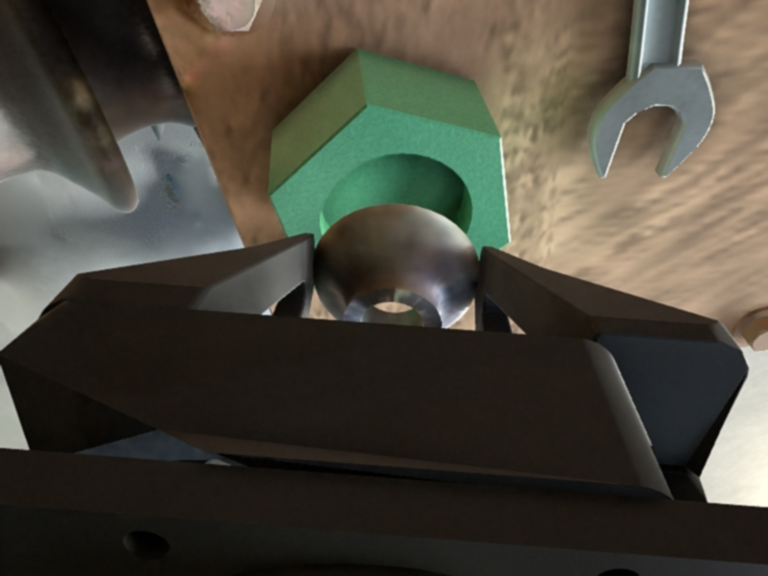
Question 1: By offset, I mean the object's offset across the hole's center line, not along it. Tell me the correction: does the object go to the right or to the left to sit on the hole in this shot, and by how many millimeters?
To the right, 3 millimeters
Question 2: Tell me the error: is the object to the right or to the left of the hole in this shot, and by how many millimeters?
To the left, 3 millimeters
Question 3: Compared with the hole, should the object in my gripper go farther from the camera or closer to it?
It should go farther from the camera.
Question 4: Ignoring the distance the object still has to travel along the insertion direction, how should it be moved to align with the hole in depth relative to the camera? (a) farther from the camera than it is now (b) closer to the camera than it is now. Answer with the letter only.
a
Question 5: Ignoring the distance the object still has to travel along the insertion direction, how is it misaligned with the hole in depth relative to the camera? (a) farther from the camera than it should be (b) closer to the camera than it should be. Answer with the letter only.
b
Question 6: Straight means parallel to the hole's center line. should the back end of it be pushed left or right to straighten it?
right
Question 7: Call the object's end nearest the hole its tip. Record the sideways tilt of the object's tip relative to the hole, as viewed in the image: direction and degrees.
Right, 9°
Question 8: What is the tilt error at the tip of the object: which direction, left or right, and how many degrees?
Right, 9°
